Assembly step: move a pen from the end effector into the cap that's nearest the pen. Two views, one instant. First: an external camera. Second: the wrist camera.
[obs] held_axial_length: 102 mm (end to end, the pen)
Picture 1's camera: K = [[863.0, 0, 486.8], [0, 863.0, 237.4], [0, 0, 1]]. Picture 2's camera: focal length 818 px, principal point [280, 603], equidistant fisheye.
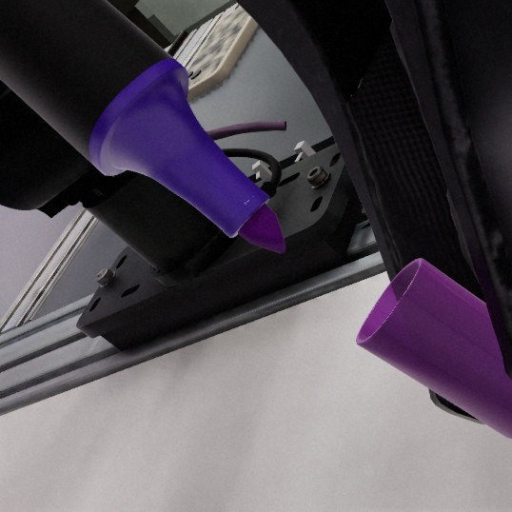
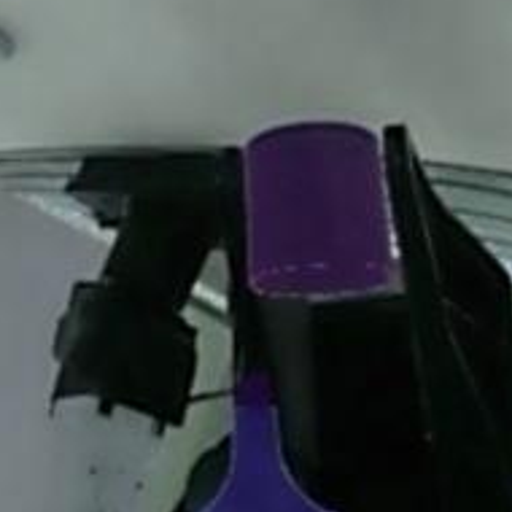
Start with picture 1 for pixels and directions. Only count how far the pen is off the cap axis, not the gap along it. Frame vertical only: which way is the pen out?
Toward the bottom

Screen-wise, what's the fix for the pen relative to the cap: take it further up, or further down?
Take it further up on the screen.

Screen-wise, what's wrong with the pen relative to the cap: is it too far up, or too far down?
It's too far down on the screen.

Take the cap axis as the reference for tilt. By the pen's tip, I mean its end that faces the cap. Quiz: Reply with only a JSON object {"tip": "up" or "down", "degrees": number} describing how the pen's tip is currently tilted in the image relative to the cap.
{"tip": "down", "degrees": 8}

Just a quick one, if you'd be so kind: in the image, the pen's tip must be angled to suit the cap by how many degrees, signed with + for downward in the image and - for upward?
-8°

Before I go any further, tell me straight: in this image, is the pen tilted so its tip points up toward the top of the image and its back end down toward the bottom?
No

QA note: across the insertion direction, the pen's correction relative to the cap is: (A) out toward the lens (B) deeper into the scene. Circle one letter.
B

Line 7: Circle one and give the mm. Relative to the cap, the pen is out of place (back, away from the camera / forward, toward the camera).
Forward, toward the camera, 13.8 mm
